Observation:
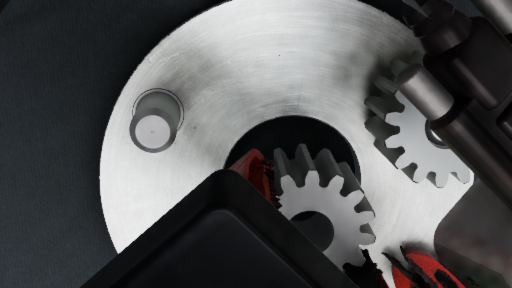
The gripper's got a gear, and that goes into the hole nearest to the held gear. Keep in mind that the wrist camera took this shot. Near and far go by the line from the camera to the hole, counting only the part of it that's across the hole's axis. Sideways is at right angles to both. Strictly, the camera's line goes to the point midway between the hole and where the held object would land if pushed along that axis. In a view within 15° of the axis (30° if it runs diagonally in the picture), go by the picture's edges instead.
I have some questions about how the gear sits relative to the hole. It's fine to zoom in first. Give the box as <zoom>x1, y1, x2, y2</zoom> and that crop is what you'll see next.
<zoom>190, 48, 430, 288</zoom>
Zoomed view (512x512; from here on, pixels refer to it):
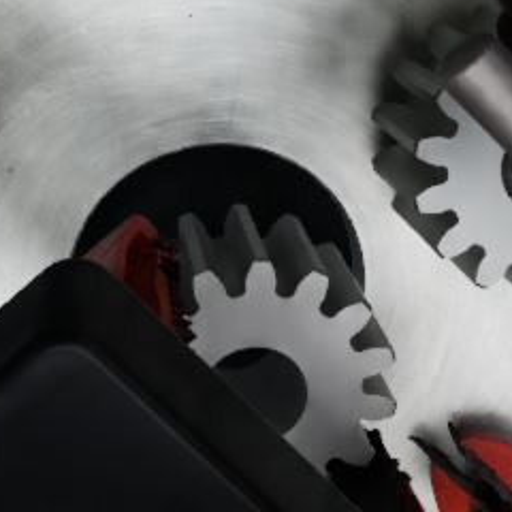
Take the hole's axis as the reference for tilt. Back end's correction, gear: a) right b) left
a
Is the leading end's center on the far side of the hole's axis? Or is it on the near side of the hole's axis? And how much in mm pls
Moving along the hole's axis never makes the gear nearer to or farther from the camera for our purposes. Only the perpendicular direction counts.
3 mm to the far side
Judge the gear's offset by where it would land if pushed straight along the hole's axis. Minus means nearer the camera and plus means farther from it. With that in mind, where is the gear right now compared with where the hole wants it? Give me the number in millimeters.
+3 mm
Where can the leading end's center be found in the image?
(232, 326)
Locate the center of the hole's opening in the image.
(216, 290)
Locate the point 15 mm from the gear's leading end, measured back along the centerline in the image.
(244, 365)
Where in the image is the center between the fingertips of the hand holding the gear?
(221, 368)
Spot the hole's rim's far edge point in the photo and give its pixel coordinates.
(268, 415)
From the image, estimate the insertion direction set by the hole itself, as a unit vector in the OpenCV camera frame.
[-0.08, -0.27, 0.96]
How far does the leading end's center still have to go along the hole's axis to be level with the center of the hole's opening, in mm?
10 mm
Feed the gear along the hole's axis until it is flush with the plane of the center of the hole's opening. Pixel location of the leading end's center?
(223, 304)
